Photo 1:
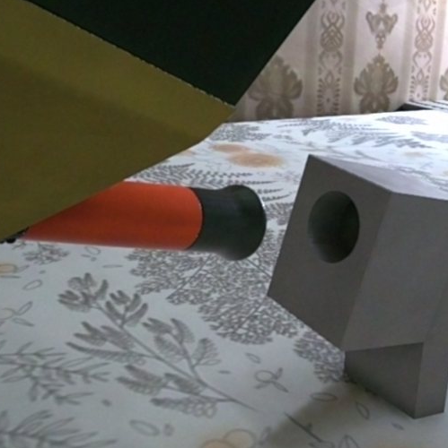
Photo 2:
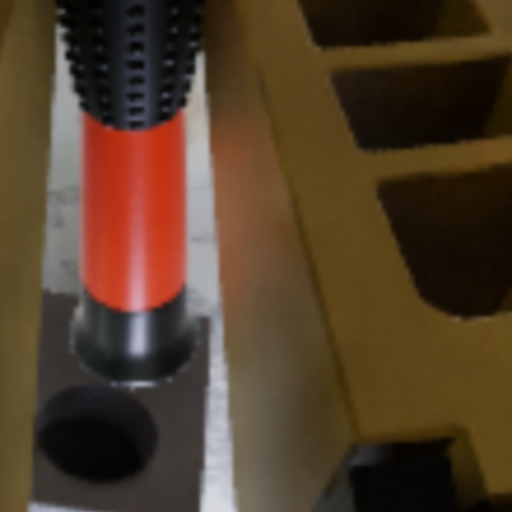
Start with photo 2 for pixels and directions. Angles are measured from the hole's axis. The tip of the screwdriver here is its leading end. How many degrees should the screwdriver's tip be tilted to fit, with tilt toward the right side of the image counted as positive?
-10°
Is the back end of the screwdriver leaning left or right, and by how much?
Left, 10°
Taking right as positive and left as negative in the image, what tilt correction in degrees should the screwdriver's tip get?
-10°
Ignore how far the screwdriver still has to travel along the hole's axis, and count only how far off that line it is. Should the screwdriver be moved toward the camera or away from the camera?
toward the camera
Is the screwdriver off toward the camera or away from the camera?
away from the camera
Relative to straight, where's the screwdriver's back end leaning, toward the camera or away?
It's leaning toward the camera.
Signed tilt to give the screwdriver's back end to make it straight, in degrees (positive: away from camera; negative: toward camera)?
+6°
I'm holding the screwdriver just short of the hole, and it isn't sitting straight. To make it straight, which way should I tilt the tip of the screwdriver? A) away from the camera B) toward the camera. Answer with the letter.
B
